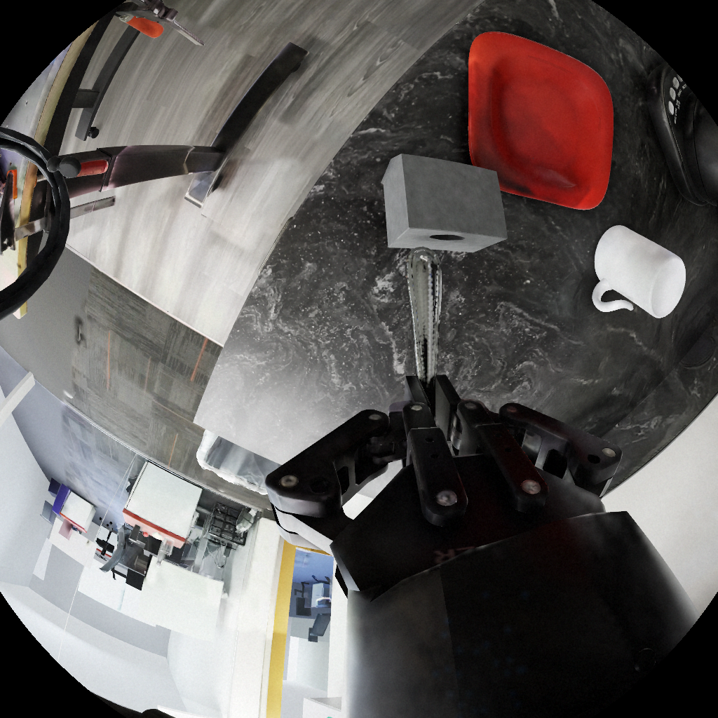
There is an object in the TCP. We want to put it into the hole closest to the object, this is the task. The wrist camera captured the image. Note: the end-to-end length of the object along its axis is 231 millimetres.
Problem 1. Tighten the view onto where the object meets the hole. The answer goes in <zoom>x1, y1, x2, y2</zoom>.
<zoom>340, 190, 510, 360</zoom>
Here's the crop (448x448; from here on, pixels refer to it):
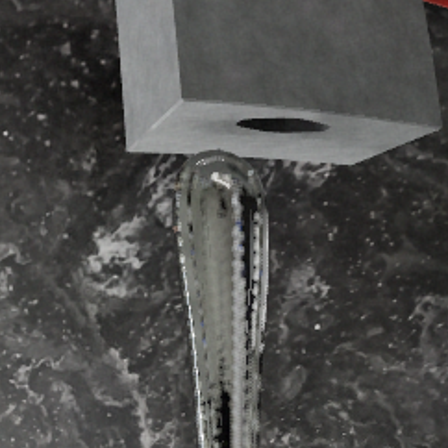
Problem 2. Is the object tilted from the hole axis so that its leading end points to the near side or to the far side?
far side
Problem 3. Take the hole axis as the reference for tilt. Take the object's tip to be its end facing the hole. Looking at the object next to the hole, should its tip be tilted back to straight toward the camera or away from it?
Its tip should be tilted back toward the camera.
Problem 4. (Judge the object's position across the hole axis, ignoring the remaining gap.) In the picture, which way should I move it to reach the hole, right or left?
right
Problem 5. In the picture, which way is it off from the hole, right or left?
left
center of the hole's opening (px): (284, 125)
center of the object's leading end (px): (216, 151)
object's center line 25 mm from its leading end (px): (223, 256)
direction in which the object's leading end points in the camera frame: [-0.01, -1.00, 0.01]
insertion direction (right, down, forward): [-0.05, -0.99, -0.11]
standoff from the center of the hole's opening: 6.4 mm
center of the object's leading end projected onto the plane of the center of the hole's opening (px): (214, 125)
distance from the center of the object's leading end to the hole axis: 16.3 mm
